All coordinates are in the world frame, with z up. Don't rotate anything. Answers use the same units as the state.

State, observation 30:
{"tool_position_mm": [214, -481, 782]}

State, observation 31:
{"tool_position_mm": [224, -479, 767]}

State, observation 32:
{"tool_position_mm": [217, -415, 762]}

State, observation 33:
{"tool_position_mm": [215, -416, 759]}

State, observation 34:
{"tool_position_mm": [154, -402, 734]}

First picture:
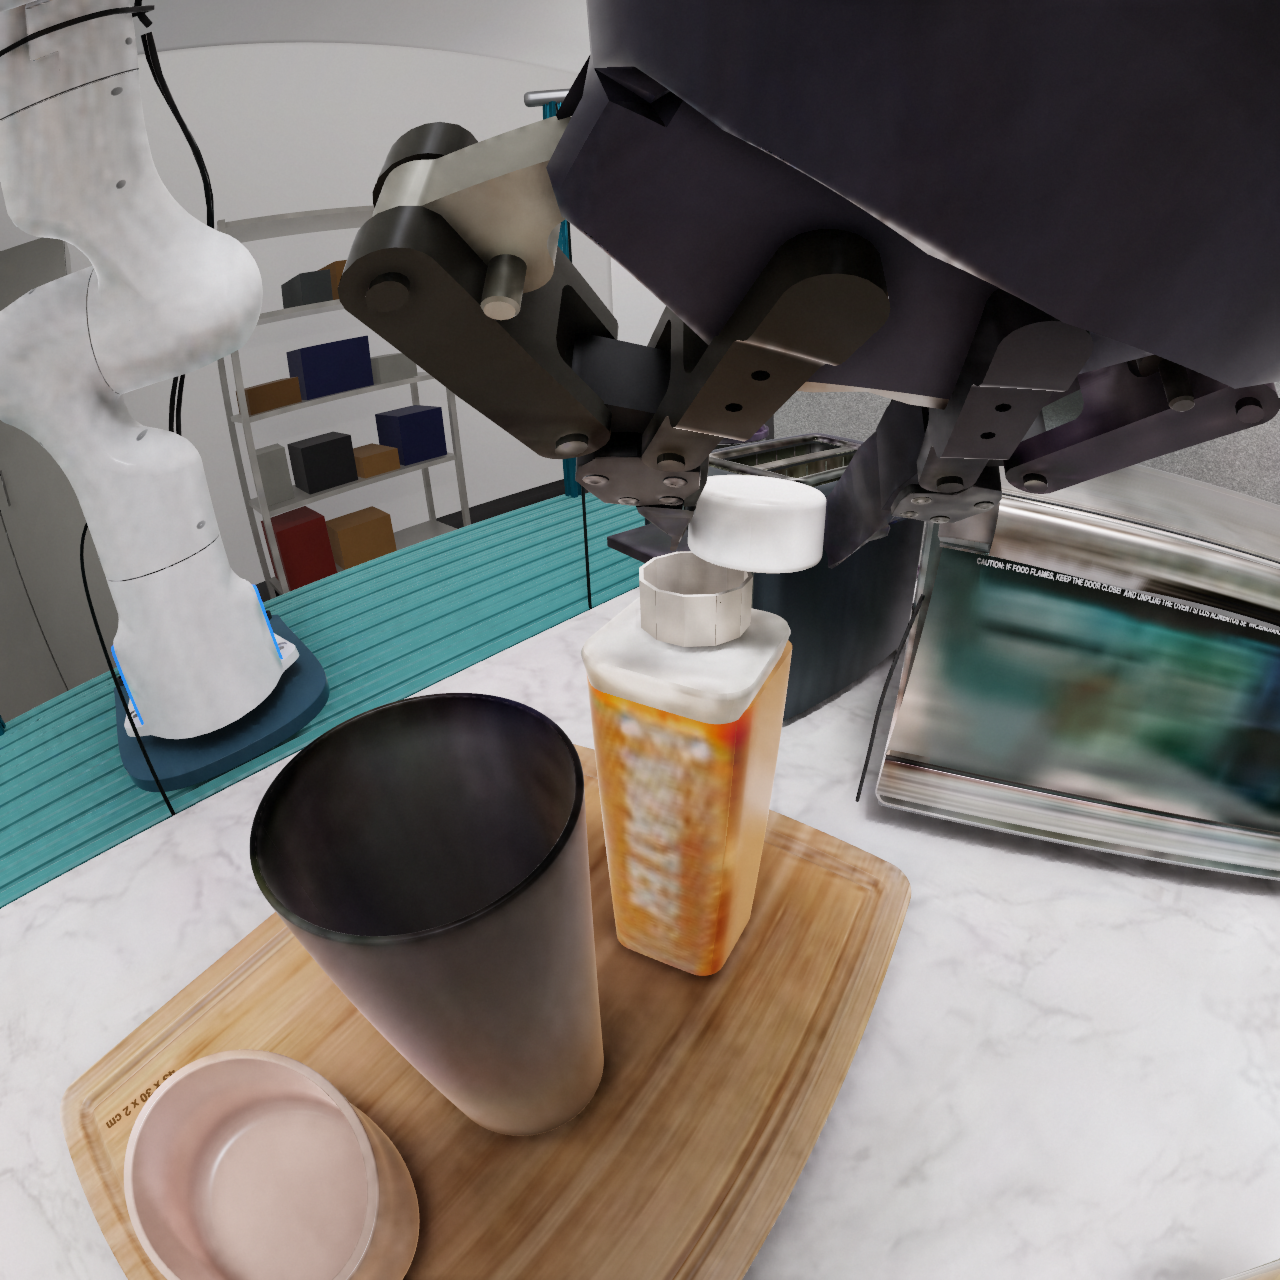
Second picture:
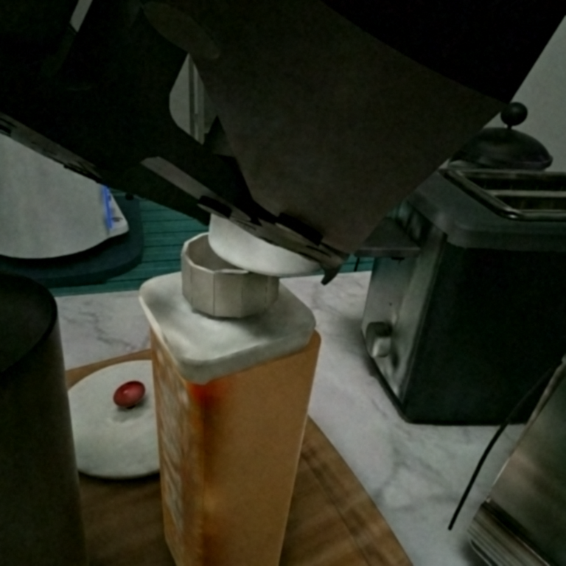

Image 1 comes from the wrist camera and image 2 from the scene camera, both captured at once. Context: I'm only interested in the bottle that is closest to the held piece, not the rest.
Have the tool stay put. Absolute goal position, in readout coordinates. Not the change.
[154, -402, 734]
